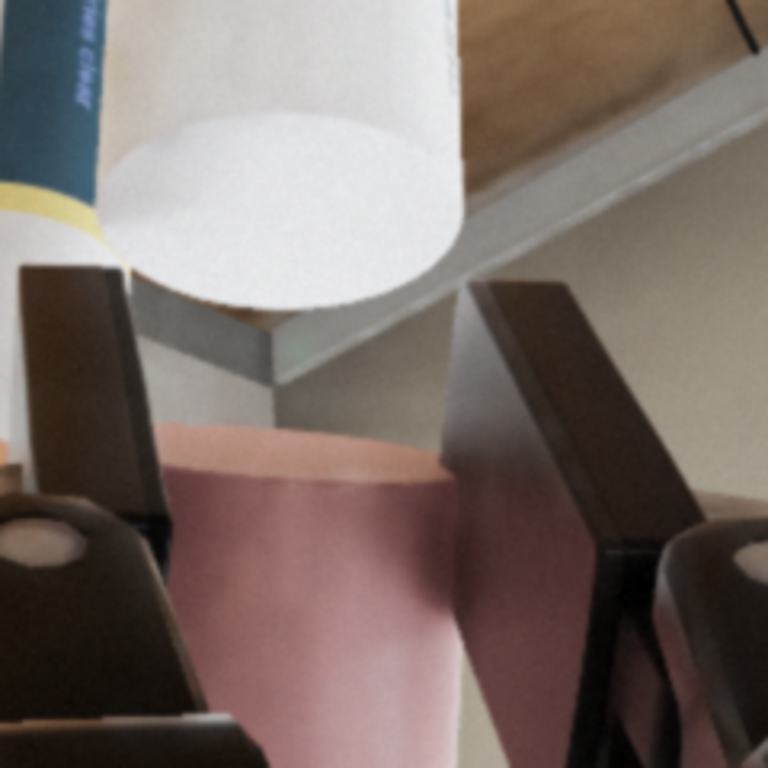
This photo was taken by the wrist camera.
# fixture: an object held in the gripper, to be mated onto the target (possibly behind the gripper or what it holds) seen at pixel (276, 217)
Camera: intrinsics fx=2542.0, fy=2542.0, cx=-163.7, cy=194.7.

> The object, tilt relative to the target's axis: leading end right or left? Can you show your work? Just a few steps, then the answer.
Leading end at (268, 450)
10 mm back along its center line: (259, 594)
If it were straight, that would be at (266, 583)
The difference has a component of 7.4 px left
At about 14.94 px/mm, that's 7.4 / 14.94 = 0.5 mm
Its rear end leans asin(0.5 / 10) = 3° that way, so its leading end points right
Final answer: Right
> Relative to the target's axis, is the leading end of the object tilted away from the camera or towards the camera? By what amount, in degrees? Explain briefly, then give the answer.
If it were straight, the object would be seen about 62° from end-on
It's seen about 97° from end-on
Its rear end leans 97 - 62 = 35° away from the camera, so its leading end points towards the camera
Final answer: 35 deg towards
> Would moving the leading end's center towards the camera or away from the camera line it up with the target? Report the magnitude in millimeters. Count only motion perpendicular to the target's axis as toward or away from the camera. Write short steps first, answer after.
Leading end at (268, 450), target at (276, 217)
Gap along the axis ≈ 20.9 mm
Pushed straight on, it lands at (273, 197)
Its miss has a component of 20.6 px towards the camera
Scale that way ≈ 7.41 px/mm
Offset = 20.6 / 7.41 = 2.8 mm
Final answer: 2.8 mm away
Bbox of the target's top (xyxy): [96, 113, 461, 311]
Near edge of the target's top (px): (278, 112)
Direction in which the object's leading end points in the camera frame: [0.06, -1.00, -0.04]
